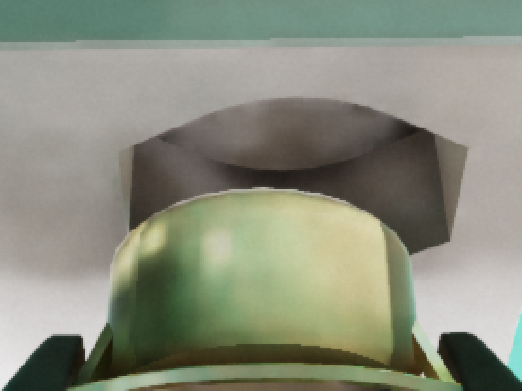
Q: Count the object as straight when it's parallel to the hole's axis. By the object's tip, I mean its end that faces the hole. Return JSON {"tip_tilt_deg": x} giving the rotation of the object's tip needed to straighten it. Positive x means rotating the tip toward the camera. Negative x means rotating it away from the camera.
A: {"tip_tilt_deg": -5}
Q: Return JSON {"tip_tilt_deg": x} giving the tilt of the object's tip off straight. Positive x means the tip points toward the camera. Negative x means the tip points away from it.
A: {"tip_tilt_deg": 5}
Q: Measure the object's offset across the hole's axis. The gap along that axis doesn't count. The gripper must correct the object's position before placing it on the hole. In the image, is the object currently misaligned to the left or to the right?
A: To the left
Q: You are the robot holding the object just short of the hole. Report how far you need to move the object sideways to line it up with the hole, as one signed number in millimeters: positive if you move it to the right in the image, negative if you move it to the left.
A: +3.0 mm
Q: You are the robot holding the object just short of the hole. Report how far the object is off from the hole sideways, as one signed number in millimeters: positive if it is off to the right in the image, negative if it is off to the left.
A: -3.0 mm
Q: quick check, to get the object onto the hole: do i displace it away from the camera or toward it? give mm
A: toward the camera, 2.1 mm
